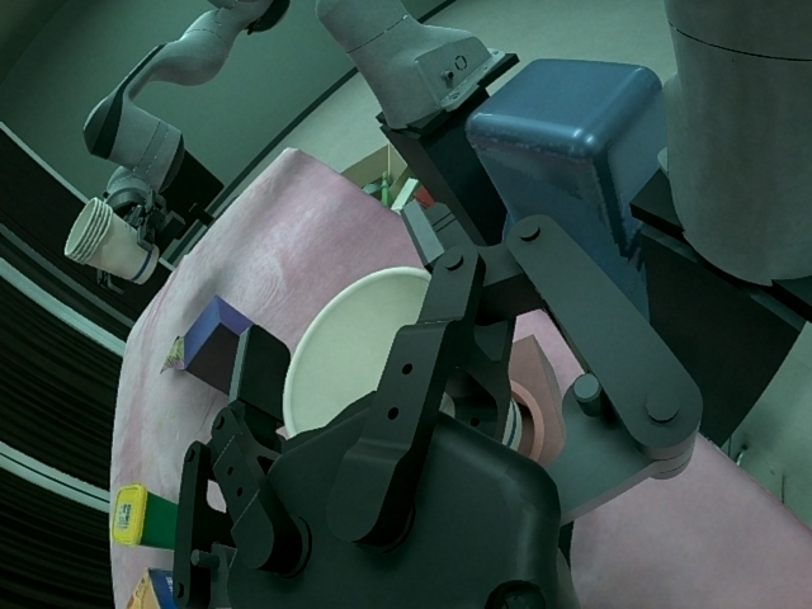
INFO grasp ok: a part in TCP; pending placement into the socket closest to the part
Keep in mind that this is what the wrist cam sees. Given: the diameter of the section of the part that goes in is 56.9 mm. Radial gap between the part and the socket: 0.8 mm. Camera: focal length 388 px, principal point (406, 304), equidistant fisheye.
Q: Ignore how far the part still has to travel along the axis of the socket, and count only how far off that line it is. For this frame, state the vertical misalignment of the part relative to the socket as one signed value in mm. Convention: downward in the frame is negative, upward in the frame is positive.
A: -2.2 mm
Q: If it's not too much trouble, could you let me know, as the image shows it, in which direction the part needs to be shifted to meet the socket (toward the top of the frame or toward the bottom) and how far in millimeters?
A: Toward the top of the frame, 2.2 mm
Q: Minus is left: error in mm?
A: 1.3 mm
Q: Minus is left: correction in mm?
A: -1.3 mm
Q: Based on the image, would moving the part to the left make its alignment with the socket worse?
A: No
